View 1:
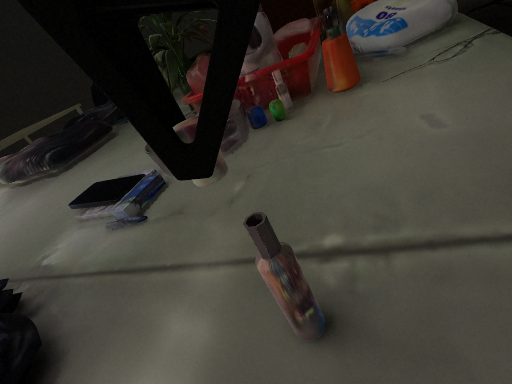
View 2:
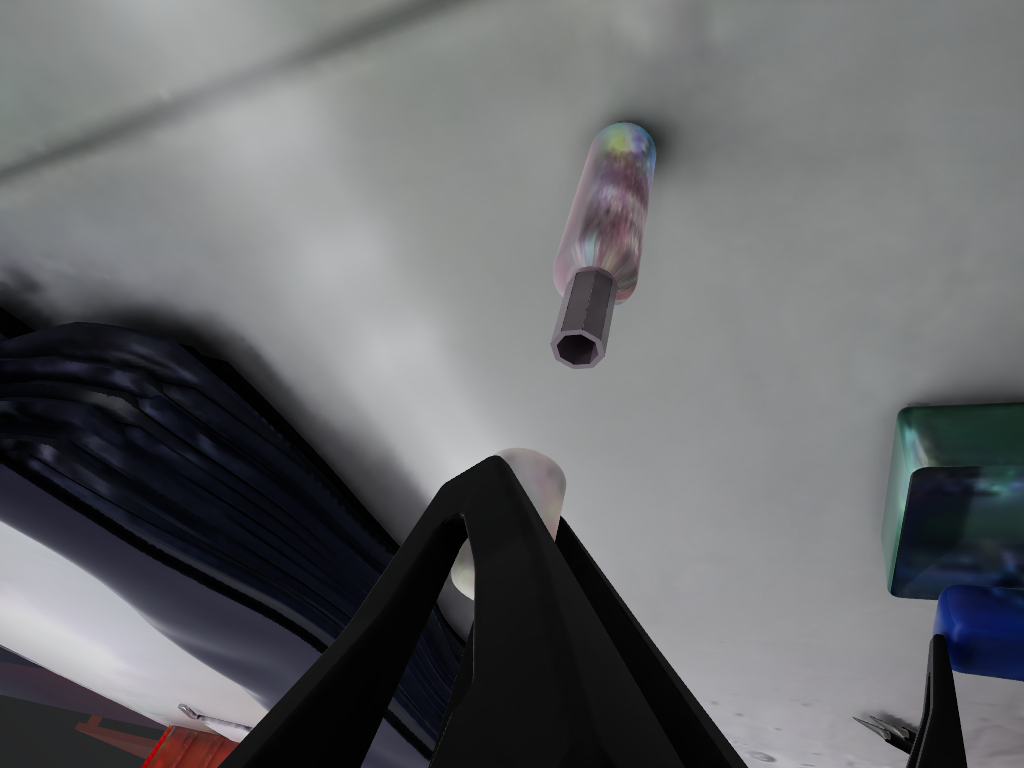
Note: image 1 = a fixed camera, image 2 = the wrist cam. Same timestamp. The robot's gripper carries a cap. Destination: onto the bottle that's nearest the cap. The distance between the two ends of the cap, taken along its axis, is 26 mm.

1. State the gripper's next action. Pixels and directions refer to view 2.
Swing the cap's tail end 3° further from the camera, pivoting on its leading end. Shift the cap 4 mm to the right and 7 mm nearer to the camera. Then guide it straight on.
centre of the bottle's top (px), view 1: x=254, y=219
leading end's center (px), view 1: x=212, y=177
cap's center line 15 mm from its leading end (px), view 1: x=197, y=147
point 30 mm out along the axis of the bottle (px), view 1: x=229, y=172
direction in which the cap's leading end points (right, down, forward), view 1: [0.35, 0.81, 0.48]
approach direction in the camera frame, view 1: [0.38, 0.77, 0.51]
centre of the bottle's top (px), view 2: x=577, y=349
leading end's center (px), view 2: x=526, y=472
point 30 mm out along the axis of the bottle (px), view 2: x=553, y=452
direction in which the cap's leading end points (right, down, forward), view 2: [0.23, -0.67, 0.71]
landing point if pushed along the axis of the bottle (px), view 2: x=554, y=365
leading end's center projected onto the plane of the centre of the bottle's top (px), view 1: x=240, y=227
